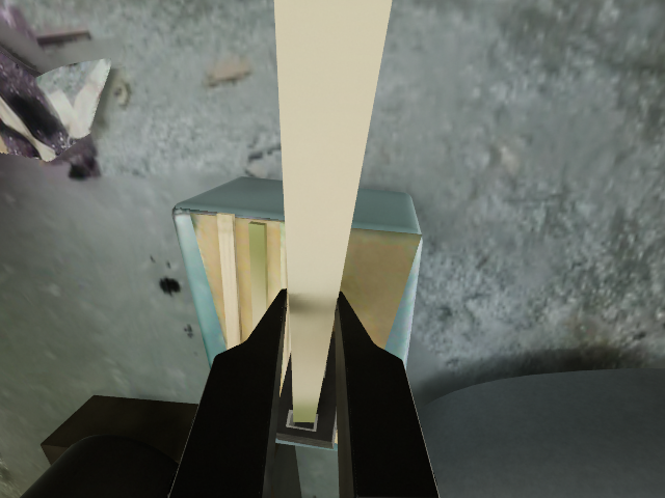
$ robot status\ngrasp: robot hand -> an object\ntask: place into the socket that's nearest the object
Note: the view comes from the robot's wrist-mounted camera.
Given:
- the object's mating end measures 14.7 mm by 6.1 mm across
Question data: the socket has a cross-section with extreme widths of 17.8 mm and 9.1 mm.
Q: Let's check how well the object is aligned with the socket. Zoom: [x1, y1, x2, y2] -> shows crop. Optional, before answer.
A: [250, 360, 360, 470]
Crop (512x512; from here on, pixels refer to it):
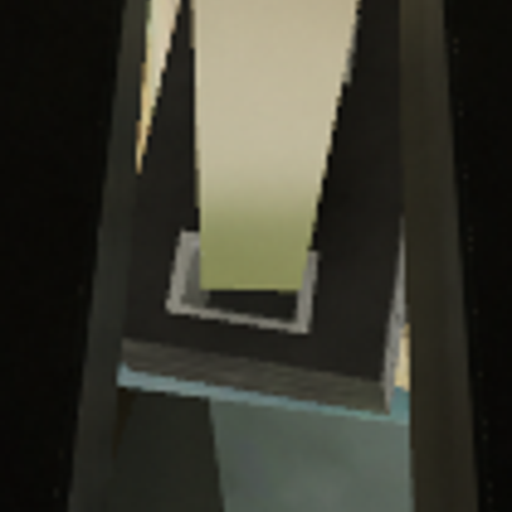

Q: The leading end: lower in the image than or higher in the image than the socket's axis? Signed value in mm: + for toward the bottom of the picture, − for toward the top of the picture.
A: -0.3

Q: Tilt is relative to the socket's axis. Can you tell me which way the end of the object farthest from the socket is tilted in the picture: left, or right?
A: Right

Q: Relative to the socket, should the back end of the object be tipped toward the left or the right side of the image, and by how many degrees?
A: Toward the left side, 7 degrees

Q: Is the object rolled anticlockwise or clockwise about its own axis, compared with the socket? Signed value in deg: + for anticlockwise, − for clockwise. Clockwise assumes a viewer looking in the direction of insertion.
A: 9

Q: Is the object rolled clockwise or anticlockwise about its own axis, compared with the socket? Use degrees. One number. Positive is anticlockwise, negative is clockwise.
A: 9

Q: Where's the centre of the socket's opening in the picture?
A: (243, 281)

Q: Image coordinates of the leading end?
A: (251, 268)

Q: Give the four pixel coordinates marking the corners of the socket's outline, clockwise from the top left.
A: (193, 240), (306, 258), (294, 323), (179, 304)

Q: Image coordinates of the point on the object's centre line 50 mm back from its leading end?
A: (258, 175)

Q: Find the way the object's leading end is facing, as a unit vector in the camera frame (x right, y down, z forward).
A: [-0.09, 0.63, 0.77]

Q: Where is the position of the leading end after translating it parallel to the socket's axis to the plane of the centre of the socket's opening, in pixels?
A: (256, 279)
